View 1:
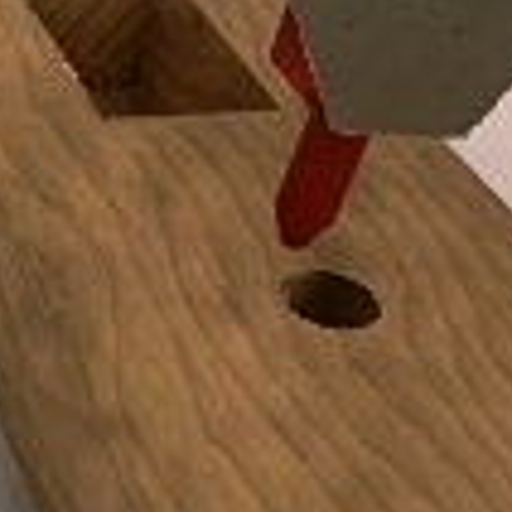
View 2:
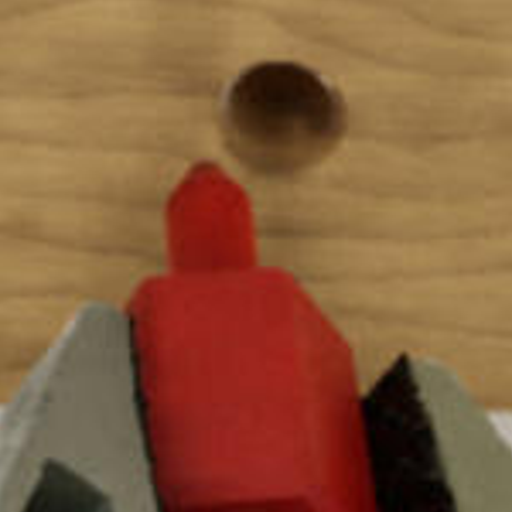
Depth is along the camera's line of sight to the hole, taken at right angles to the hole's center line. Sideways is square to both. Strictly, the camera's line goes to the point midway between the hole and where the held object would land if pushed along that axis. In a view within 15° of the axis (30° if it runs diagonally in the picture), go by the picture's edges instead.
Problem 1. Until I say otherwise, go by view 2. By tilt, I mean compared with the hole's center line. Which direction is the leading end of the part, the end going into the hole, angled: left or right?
left
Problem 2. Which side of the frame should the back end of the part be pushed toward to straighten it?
Left
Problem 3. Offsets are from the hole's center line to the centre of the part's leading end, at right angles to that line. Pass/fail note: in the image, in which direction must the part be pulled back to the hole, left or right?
Right
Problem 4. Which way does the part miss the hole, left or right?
left
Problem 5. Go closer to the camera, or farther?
Closer.
